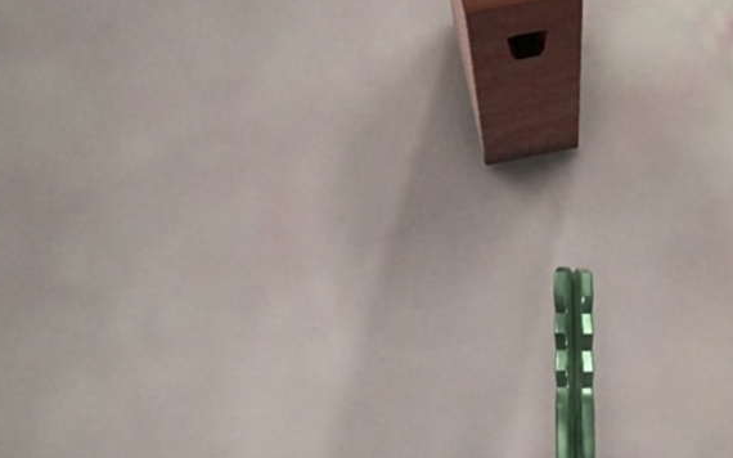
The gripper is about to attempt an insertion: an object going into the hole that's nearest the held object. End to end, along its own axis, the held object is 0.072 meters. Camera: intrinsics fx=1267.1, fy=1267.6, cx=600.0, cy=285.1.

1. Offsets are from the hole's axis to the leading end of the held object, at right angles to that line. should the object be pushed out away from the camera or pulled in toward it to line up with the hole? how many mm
pushed out away from the camera, 2 mm
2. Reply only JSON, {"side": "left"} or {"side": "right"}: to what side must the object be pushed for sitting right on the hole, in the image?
{"side": "right"}
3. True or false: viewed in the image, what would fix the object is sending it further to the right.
True
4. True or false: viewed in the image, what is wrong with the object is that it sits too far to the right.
False
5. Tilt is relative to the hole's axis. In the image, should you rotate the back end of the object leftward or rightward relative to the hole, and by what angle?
Rightward, 13°
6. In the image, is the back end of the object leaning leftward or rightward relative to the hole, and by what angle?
Leftward, 13°
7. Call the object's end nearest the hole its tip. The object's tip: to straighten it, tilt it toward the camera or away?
Away, by 23°.
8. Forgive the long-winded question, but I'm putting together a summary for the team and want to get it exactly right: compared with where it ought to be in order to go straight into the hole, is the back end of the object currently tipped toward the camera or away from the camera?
Away
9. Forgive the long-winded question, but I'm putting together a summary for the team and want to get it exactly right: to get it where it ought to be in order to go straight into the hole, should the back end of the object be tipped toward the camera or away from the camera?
Toward
